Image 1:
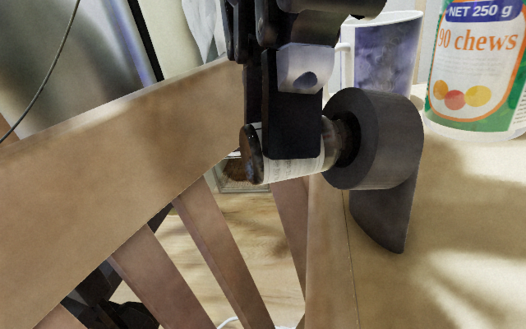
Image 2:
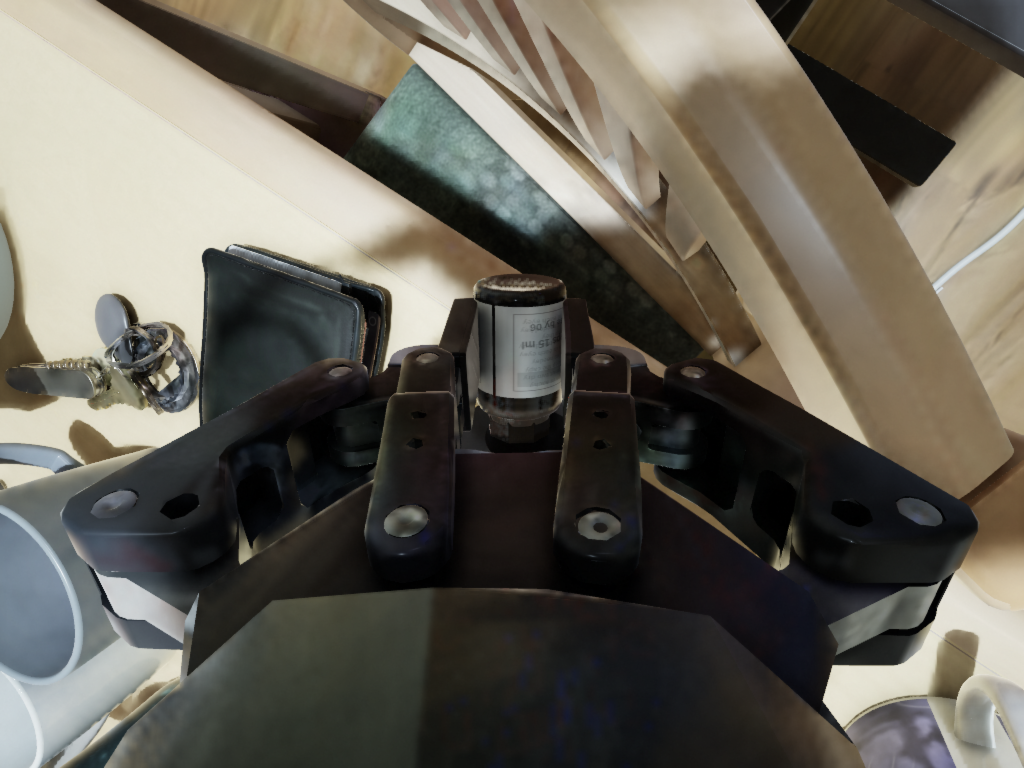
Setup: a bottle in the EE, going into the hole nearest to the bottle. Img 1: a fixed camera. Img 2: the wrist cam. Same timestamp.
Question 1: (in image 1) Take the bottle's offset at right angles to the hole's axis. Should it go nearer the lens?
No

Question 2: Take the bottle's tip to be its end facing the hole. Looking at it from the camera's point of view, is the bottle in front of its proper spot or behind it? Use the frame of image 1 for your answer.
front

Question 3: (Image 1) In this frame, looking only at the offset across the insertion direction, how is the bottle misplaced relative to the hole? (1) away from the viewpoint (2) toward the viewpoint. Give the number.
2

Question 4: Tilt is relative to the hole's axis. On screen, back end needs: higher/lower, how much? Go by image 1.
Higher, 12°

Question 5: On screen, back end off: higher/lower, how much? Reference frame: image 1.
Lower, 12°

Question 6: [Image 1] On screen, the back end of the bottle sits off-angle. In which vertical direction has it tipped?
Down

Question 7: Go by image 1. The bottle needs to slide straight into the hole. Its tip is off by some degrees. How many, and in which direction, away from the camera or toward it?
4 degrees, toward the camera.
